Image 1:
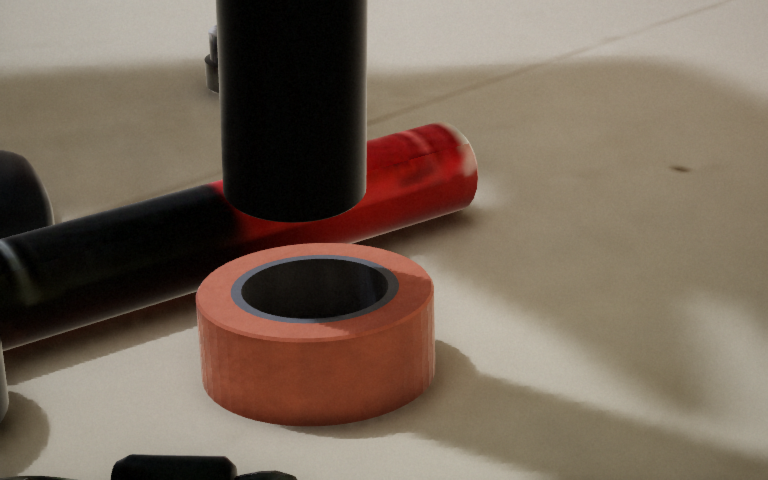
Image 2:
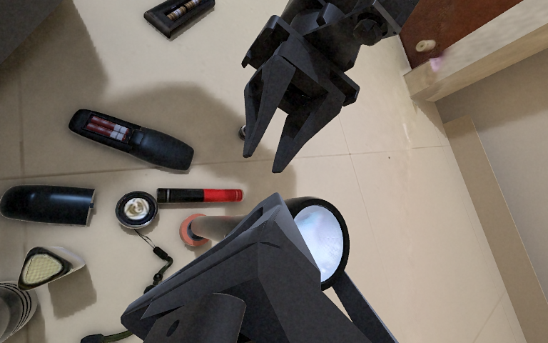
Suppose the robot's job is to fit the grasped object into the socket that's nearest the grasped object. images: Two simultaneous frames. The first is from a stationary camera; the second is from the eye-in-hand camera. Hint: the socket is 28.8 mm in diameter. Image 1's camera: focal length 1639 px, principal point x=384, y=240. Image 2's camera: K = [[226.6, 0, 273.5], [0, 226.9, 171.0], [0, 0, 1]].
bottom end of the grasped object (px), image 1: x=294, y=190
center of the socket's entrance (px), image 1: x=314, y=287
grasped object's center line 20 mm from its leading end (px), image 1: x=293, y=95
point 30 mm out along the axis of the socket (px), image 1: x=307, y=142
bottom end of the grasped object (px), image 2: x=200, y=225
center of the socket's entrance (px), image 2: x=198, y=229
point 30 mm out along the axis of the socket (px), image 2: x=203, y=227
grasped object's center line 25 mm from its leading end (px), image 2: x=205, y=226
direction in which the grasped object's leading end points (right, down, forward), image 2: [-0.51, 0.17, 0.85]
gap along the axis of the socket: 19.5 mm
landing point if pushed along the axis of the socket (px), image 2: x=197, y=226
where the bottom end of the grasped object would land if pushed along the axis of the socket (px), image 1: x=299, y=283

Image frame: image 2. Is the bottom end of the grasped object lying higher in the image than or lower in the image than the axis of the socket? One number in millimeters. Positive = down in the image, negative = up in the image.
-3.6

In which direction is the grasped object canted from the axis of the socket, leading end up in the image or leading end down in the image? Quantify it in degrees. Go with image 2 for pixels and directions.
6° up

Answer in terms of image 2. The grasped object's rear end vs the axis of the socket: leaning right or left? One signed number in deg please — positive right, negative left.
-1
